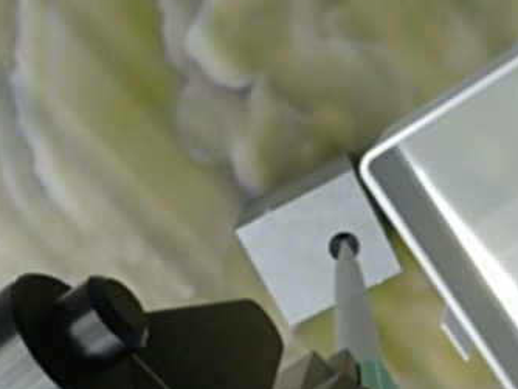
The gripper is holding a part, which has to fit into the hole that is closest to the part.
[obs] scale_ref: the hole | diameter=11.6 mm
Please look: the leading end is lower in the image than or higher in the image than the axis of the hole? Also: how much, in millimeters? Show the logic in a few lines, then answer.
Leading end at x=344, y=243, hole at x=344, y=247
Gap along the axis ≈ 6.0 mm
Pushed straight in, it lands at x=344, y=239
Its miss has a component of 7.3 px toward the top of the picture
Scale that way ≈ 2.65 px/mm
Offset = 7.3 / 2.65 = 2.8 mm
Answer: 2.8 mm higher

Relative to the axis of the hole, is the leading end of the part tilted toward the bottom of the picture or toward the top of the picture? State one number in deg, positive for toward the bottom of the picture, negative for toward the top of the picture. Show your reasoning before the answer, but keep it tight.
Leading end at x=344, y=243
50 mm back along its center line: x=349, y=283
If it were straight, that would be at x=351, y=281
The difference has a component of 1.7 px toward the bottom of the picture
At about 3.18 px/mm, that's 1.7 / 3.18 = 0.5 mm
Its tail end leans asin(0.5 / 50) = 1° that way, so its leading end points toward the top of the picture
Answer: -1

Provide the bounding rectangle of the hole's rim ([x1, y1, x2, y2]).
[328, 231, 360, 262]

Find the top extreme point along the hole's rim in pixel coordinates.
x=344, y=231

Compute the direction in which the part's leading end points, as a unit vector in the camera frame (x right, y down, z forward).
[0.01, -0.32, 0.95]

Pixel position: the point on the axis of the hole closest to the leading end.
x=344, y=251
